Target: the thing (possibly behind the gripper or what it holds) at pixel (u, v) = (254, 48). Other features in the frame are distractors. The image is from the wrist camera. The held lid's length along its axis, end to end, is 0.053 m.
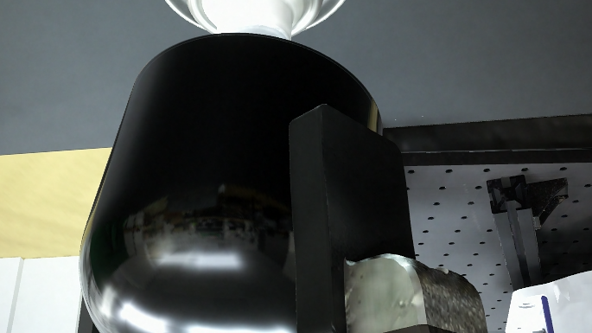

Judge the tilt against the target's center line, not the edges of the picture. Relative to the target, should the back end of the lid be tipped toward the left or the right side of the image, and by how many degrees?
Toward the right side, 9 degrees
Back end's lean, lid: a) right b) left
b
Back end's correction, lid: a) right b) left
a
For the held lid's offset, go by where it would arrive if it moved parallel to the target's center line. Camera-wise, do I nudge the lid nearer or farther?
farther
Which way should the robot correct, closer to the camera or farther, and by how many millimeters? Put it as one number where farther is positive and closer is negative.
+1.6 mm
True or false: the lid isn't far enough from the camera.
True
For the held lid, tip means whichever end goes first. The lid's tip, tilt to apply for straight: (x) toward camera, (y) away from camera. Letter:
x
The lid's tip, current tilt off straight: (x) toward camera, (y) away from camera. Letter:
y
